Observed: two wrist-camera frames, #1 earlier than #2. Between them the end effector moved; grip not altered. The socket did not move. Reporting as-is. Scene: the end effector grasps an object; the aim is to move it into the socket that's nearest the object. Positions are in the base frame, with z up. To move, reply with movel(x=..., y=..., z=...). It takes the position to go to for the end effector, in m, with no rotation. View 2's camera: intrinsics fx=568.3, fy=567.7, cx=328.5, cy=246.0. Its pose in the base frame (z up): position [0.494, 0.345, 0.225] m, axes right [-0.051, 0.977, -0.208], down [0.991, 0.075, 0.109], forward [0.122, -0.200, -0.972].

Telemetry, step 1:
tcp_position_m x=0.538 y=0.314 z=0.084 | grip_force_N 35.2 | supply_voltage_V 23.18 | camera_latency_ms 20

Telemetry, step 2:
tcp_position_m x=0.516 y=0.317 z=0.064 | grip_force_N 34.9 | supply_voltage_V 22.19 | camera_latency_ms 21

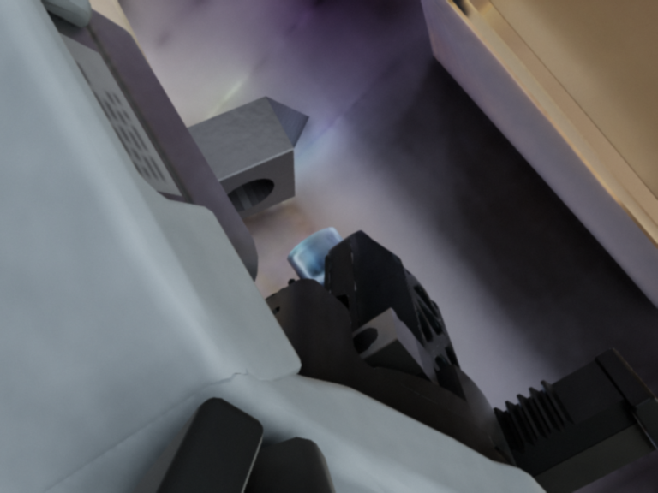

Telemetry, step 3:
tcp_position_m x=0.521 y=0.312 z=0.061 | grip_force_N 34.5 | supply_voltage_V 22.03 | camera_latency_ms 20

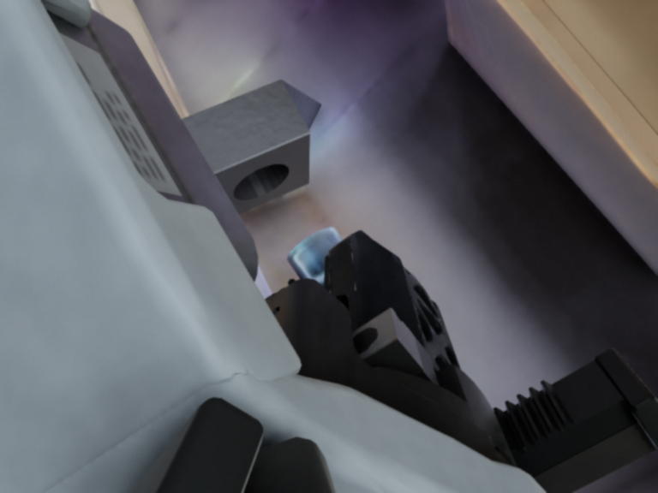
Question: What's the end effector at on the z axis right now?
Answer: 0.061 m
